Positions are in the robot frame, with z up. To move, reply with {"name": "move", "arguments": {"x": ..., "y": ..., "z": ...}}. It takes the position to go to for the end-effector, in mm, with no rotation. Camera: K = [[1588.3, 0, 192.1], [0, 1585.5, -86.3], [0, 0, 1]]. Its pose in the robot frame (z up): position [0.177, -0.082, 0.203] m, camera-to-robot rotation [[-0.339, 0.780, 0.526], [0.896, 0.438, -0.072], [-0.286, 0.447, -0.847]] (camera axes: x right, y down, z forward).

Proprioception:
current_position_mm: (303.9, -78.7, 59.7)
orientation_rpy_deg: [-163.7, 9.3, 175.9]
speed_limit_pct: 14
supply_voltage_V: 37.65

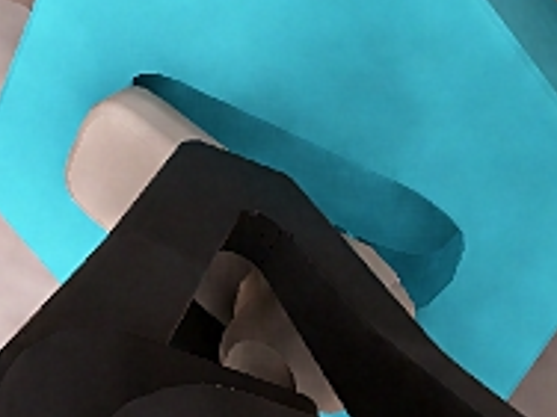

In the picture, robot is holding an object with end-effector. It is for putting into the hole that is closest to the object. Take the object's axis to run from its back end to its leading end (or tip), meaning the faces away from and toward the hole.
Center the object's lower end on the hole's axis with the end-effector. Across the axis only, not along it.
{"name": "move", "arguments": {"x": 304.1, "y": -77.1, "z": 59.7}}
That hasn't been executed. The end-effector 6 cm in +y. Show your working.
Now at (303.9, -78.7, 59.7)
Move by (0.0, 60.0, 0.0)
x: 303.9 + 0.0 = 303.9
y: -78.7 + 60.0 = -18.7
z: 59.7 + 0.0 = 59.7
So: {"name": "move", "arguments": {"x": 303.9, "y": -18.7, "z": 59.7}}
